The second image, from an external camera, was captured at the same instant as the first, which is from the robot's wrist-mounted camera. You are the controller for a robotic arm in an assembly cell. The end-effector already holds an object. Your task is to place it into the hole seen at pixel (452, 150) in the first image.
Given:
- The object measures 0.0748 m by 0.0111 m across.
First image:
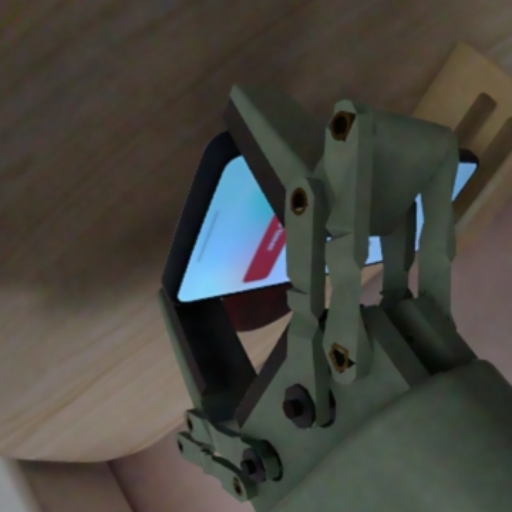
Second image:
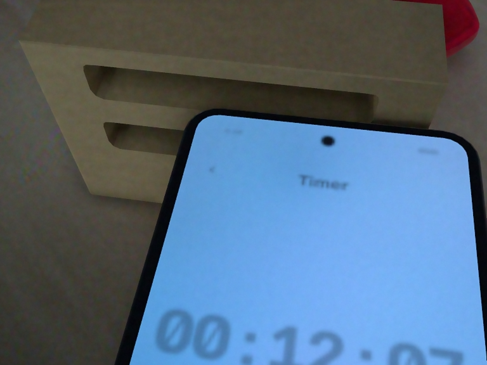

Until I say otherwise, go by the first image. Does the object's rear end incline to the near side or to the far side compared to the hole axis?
near side

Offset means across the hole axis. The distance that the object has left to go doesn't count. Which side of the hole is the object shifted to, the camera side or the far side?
The far side, 5.3 mm.

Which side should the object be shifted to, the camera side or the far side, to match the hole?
The camera side, 5.3 mm.

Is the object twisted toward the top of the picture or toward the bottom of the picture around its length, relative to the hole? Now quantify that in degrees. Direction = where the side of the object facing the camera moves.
up, 1 degree
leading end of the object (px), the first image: (443, 203)
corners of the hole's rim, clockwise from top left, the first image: (482, 89), (498, 103), (424, 206), (411, 192)
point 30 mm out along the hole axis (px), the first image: (422, 147)
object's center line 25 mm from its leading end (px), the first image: (419, 206)
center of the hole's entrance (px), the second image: (230, 149)
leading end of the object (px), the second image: (328, 129)
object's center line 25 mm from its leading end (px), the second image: (320, 207)
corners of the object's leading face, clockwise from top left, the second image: (205, 103), (462, 129), (451, 154), (208, 128)
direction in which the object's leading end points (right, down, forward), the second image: [0.16, -0.81, 0.56]
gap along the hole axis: 1.4 mm
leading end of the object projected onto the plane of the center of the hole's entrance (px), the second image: (328, 125)
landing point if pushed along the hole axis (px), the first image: (444, 203)

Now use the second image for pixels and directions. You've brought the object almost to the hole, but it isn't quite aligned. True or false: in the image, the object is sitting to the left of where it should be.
False

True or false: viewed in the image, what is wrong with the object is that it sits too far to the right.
True
